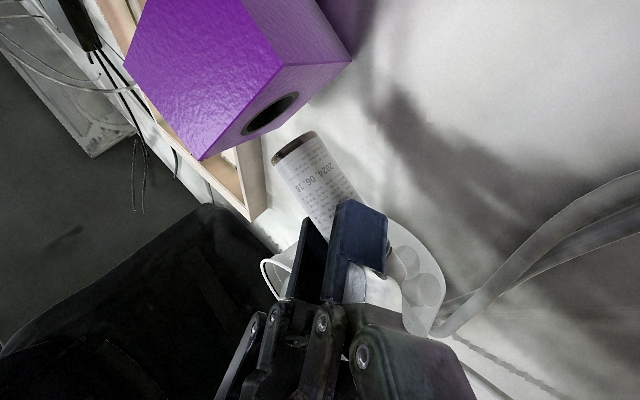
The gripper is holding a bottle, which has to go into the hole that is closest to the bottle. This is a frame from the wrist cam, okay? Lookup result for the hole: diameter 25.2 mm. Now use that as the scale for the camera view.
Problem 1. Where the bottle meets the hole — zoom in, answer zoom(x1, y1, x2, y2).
zoom(190, 60, 370, 240)
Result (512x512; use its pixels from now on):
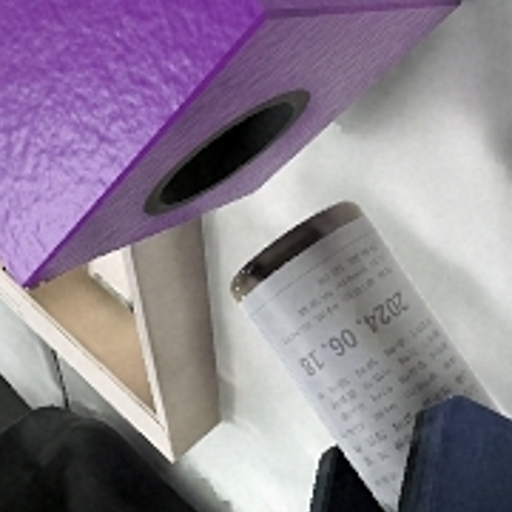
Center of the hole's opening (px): (228,155)
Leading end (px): (289,241)
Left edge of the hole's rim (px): (161,203)
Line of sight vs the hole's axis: 78°
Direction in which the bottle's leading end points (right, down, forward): [-0.57, -0.82, -0.10]
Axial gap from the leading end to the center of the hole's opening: 15.9 mm
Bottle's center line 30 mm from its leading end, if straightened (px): (401,399)
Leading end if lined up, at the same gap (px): (290,242)
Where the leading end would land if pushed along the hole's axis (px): (226,152)
